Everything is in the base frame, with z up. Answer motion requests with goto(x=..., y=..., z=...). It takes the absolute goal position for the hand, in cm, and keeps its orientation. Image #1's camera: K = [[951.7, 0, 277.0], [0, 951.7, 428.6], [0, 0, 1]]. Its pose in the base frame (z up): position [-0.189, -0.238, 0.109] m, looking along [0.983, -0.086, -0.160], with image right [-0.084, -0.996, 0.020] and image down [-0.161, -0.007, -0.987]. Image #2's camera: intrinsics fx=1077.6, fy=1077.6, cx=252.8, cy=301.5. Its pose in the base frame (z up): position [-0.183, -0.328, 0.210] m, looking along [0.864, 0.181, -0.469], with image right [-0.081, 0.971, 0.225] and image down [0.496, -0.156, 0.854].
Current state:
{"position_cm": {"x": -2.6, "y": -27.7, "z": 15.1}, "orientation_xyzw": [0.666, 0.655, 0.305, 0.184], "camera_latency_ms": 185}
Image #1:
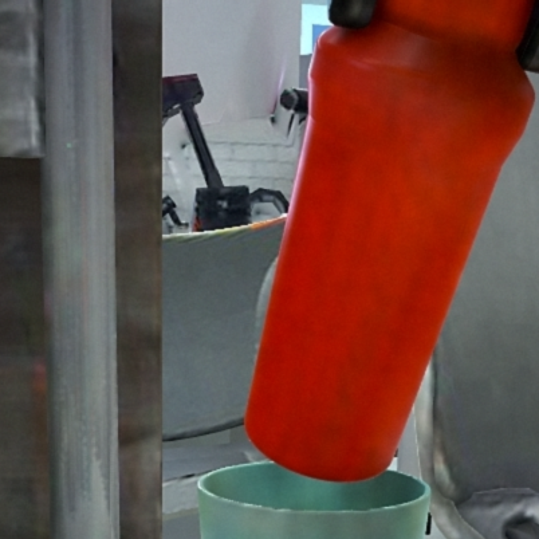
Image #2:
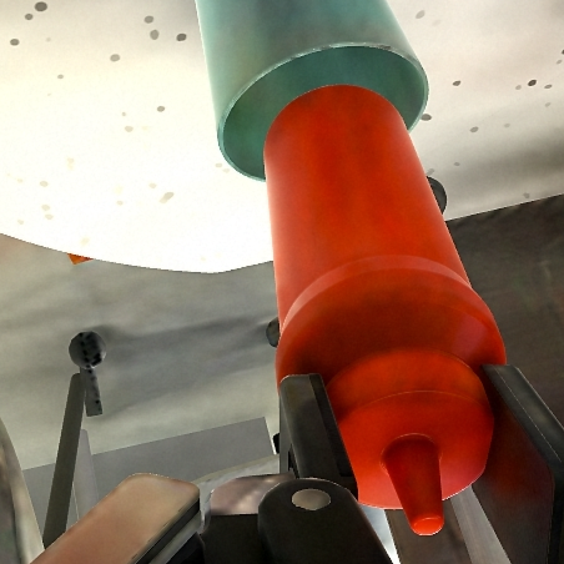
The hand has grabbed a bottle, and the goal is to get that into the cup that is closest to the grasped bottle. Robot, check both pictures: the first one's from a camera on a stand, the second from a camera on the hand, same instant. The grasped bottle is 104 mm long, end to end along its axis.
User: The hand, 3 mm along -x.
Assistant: goto(x=-2.9, y=-27.7, z=15.1)
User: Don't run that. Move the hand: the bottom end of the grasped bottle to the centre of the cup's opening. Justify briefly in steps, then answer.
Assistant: Now at {"x": -2.6, "y": -27.7, "z": 15.1}
Move by {"x": 0.2, "y": 0.0, "z": -0.9}
x: -2.6 + 0.2 = -2.4
y: -27.7 + 0.0 = -27.7
z: 15.1 - 0.9 = 14.2
Answer: goto(x=-2.4, y=-27.7, z=14.2)
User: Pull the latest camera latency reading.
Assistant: 185 ms
